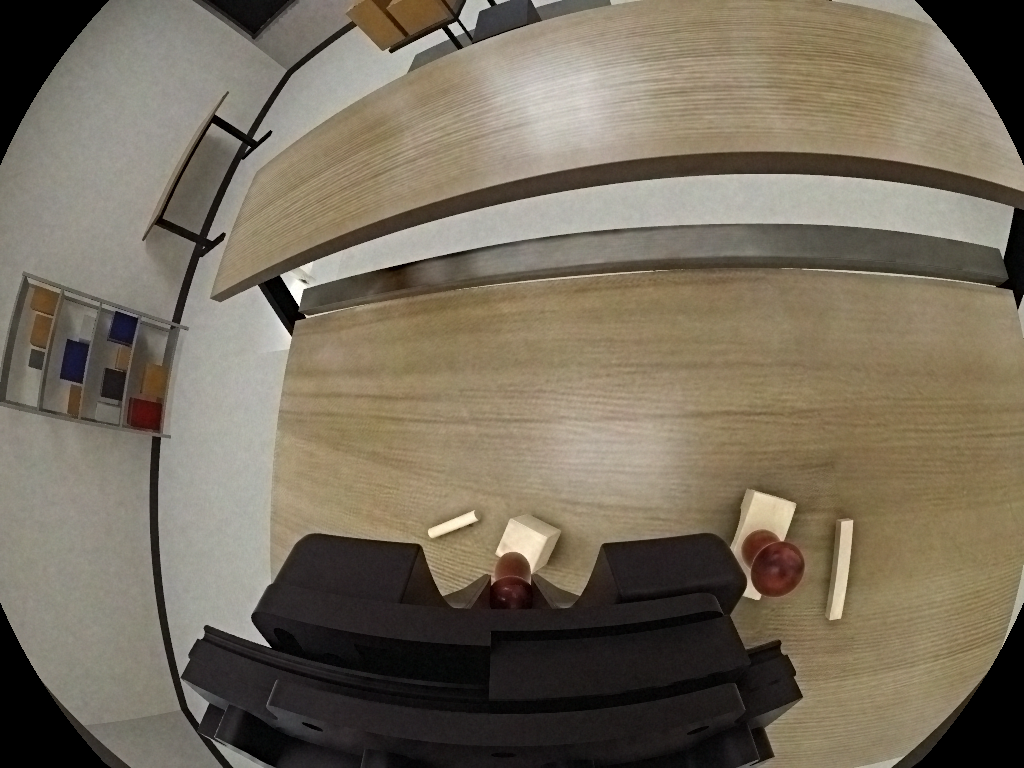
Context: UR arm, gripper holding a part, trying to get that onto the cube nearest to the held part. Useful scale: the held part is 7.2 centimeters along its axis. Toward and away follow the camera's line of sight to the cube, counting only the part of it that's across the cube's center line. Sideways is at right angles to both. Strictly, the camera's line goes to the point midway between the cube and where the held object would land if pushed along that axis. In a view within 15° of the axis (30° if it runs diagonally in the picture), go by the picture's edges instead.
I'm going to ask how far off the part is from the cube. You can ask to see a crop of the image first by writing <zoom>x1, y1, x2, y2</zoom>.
<zoom>380, 380, 640, 640</zoom>
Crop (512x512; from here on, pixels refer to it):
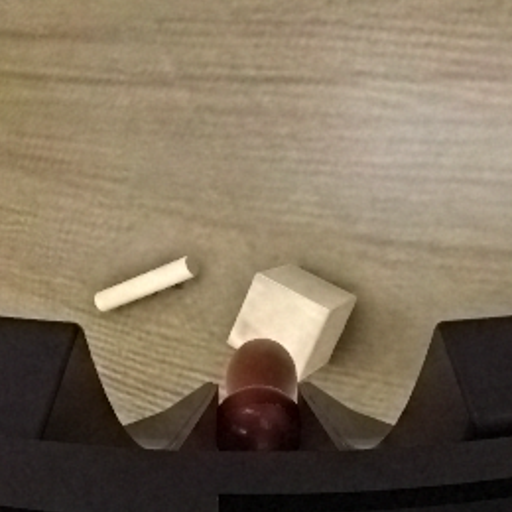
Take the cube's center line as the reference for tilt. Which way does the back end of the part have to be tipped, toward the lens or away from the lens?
Away from the lens
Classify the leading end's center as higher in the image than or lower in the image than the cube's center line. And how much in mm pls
8.8 mm lower
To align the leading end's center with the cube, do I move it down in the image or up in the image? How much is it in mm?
8.8 mm up
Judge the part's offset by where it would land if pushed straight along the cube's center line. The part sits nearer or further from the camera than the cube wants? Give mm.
Nearer, 9.3 mm.
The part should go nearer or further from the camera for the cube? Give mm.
Further, 9.3 mm.
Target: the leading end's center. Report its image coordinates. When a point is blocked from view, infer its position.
(261, 367)
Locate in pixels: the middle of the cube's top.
(275, 328)
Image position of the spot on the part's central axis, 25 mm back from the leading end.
(261, 387)
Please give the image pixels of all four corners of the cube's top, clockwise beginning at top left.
(255, 272), (330, 311), (296, 384), (224, 344)
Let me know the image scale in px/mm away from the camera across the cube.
2.7
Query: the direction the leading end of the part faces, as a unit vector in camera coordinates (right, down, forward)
[0.01, 0.26, 0.97]
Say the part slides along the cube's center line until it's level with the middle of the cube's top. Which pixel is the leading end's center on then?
(310, 339)
